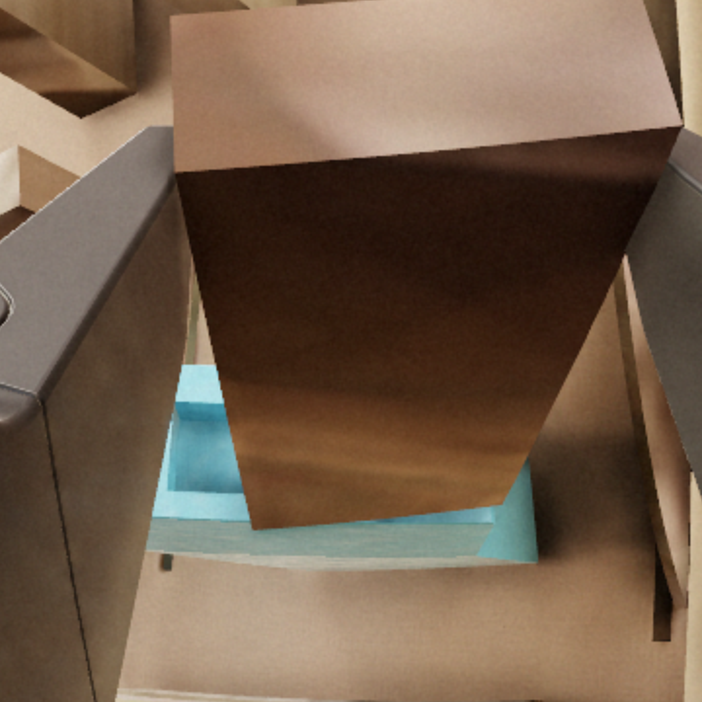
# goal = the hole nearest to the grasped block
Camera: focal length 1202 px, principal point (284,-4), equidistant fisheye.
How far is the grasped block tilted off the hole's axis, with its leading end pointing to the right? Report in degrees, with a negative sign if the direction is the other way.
+0.1

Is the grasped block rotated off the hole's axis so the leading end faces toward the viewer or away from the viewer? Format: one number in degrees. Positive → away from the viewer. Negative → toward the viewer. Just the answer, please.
-0.5

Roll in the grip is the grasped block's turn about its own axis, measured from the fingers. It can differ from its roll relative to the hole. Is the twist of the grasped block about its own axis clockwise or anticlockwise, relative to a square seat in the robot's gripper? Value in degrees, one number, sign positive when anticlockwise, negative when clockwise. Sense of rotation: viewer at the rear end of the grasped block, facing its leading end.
+4.2

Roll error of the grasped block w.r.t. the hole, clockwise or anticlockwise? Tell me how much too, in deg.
6.4° anticlockwise

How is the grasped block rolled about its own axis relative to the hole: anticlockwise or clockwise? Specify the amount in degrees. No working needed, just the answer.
6.4° anticlockwise

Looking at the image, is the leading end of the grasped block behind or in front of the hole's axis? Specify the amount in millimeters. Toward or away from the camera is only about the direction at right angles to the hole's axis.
5.7 mm in front

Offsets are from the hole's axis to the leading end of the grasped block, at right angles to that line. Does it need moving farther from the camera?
Yes.

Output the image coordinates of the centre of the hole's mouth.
(292,449)

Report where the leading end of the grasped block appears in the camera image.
(373,475)

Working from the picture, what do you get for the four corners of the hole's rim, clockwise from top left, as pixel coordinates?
(173,401), (414,406), (415,496), (166,490)

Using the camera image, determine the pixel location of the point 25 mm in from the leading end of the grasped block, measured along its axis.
(379,429)

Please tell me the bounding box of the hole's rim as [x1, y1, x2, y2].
[166, 401, 415, 496]

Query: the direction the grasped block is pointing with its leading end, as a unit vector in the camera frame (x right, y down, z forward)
[0.03, 0.63, 0.77]

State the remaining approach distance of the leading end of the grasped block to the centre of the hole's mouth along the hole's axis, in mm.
4.8 mm

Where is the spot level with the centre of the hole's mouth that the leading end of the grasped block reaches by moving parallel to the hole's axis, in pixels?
(372,482)

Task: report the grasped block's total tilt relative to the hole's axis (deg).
0.5
